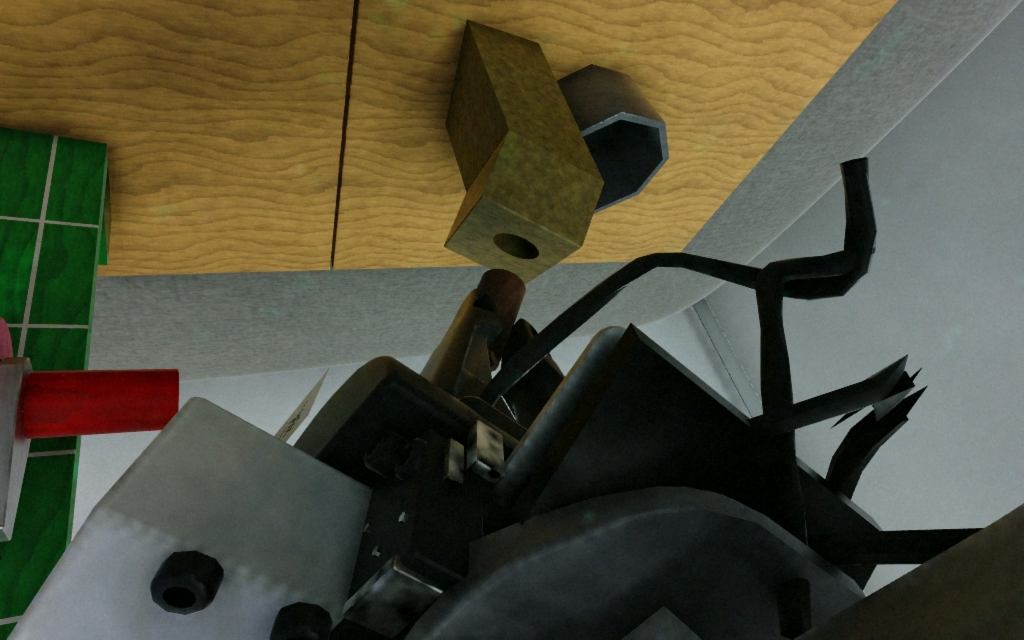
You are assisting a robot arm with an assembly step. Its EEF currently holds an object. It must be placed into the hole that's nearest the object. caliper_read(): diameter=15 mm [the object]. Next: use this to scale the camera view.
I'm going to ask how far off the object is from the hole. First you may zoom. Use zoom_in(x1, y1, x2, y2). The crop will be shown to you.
zoom_in(430, 190, 560, 320)
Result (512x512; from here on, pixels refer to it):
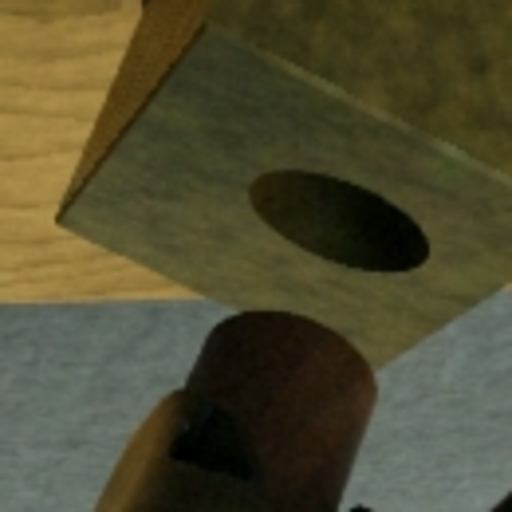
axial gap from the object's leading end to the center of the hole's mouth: 17 mm
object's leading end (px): (290, 375)
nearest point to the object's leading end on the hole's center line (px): (273, 392)
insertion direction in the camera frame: [0.33, -0.90, 0.30]
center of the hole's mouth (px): (338, 223)
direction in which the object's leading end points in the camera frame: [0.28, -0.74, 0.61]
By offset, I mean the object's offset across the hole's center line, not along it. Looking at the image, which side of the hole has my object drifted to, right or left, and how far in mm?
Right, 1 mm
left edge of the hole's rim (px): (249, 188)
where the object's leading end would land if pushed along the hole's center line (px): (356, 201)
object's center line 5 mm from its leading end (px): (272, 418)
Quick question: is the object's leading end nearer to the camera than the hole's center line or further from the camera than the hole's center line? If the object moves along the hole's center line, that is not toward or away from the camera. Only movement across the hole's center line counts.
nearer
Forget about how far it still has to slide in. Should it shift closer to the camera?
No
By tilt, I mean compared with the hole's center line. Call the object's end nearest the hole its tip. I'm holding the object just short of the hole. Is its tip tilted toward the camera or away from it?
Away from the camera.
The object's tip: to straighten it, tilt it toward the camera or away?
Toward, by 20.5°.
